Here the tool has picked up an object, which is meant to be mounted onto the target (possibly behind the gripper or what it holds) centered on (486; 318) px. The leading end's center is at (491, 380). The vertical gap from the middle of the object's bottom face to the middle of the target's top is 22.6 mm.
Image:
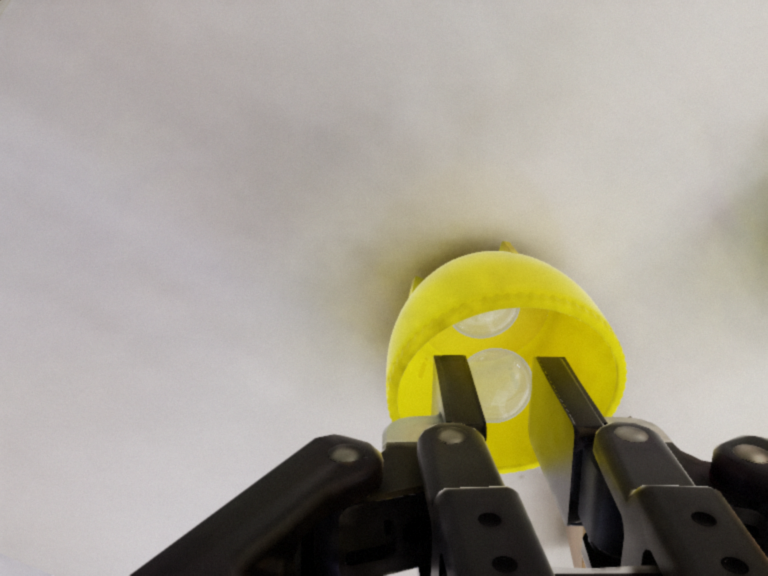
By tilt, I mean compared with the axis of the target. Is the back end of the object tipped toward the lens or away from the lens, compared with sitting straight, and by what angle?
Toward the lens, 9°

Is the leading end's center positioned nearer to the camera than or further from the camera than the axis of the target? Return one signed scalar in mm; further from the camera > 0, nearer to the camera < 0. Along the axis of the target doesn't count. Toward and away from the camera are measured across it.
0.2

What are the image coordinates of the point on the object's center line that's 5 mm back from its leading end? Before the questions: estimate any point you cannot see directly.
(495, 392)

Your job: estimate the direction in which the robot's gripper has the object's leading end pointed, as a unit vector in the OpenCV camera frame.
[-0.02, -0.45, 0.89]

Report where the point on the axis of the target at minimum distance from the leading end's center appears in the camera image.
(503, 376)

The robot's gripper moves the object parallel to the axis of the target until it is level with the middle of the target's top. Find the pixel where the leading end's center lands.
(476, 322)

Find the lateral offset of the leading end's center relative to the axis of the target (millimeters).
2.8
